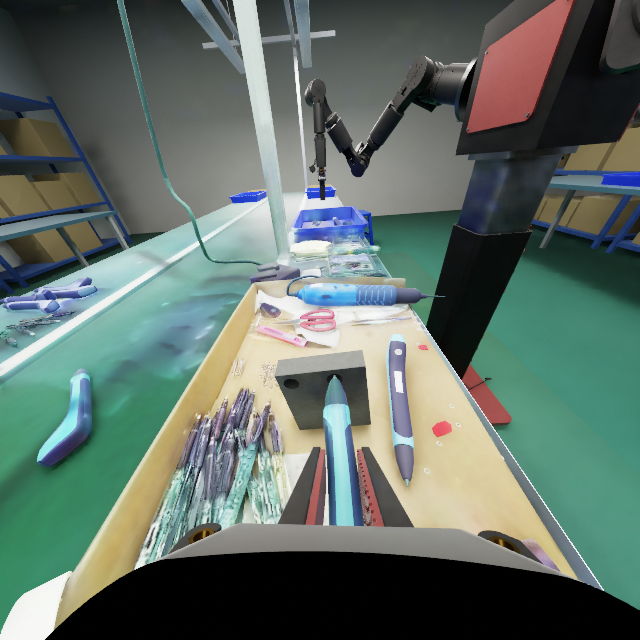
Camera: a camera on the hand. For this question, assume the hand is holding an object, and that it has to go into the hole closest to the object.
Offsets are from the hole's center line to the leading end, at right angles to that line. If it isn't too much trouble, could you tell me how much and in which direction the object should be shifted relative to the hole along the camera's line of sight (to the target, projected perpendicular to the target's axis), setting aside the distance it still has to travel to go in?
9.9 mm away from the camera

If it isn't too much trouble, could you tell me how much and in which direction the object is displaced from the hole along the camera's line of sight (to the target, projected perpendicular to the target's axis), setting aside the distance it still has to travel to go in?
9.9 mm toward the camera

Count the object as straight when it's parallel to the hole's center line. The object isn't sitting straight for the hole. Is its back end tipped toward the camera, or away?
Away

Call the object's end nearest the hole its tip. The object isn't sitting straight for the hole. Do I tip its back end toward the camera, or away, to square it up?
Toward

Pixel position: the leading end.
x=334, y=375

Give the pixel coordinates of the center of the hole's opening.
x=334, y=379

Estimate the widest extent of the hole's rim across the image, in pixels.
16 px

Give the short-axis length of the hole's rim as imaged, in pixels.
11 px

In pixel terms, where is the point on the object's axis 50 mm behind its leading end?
x=336, y=436

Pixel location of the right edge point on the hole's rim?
x=342, y=379

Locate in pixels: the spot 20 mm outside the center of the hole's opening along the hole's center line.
x=335, y=398

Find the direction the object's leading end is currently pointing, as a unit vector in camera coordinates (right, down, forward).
[0.02, -0.64, 0.77]

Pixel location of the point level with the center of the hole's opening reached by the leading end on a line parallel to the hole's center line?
x=334, y=372
